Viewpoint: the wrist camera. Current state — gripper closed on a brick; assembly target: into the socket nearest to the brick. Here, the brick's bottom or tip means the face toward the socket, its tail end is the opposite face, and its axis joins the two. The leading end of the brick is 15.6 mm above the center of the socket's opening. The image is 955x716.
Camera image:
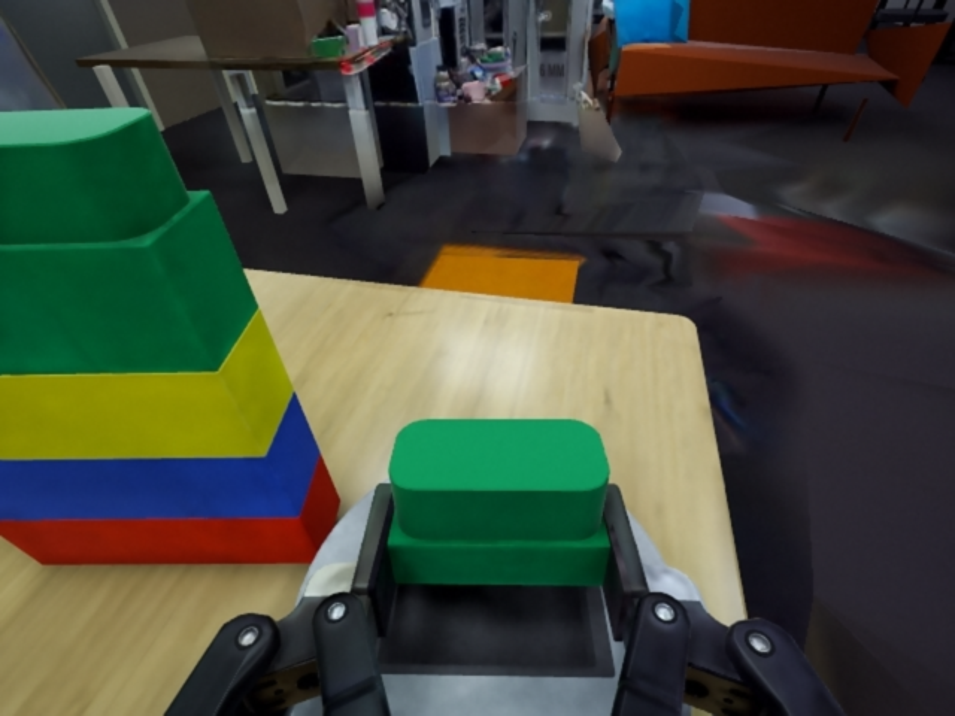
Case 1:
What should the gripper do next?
Tilt the brick's tail end 9 deg closer to the camera, pivoting on its bottom. Shift the brick 4.5 mm left and 14.2 mm closer to the camera. Then push it straight in.
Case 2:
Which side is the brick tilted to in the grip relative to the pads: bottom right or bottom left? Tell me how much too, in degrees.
0 deg
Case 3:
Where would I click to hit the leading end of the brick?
(498, 539)
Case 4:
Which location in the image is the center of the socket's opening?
(486, 605)
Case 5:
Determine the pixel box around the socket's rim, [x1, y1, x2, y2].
[376, 553, 596, 667]
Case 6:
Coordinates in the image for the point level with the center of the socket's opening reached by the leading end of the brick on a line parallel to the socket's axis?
(498, 561)
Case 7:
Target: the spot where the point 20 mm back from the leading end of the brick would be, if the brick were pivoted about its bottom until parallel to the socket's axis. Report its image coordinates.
(497, 506)
